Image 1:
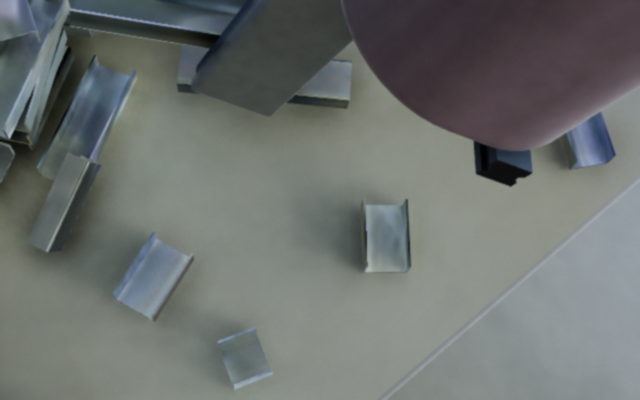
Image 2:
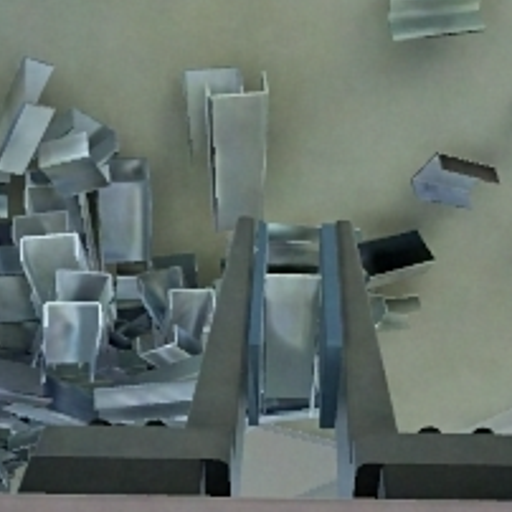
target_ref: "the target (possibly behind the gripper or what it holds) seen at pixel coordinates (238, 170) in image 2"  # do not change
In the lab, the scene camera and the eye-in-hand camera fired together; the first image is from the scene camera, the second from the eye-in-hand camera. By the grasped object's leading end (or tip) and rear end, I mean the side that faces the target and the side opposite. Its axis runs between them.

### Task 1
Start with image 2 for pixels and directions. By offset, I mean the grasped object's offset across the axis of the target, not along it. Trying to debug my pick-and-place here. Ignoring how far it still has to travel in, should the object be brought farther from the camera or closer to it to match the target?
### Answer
Closer
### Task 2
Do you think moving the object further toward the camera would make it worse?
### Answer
No
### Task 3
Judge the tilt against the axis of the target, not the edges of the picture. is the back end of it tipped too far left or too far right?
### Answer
left
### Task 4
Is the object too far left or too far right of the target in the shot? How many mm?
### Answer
Right, 5.5 mm
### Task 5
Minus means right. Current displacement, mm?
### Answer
-5.5 mm
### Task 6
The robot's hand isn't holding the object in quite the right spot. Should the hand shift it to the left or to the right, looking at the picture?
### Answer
It should shift it to the left.
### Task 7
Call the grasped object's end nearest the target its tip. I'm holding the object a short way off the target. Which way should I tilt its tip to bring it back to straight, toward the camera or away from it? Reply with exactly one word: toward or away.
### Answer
toward
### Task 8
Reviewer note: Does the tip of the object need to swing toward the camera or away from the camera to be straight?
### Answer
The tip needs to swing 8° toward the camera.
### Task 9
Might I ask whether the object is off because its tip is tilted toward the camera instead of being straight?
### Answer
No
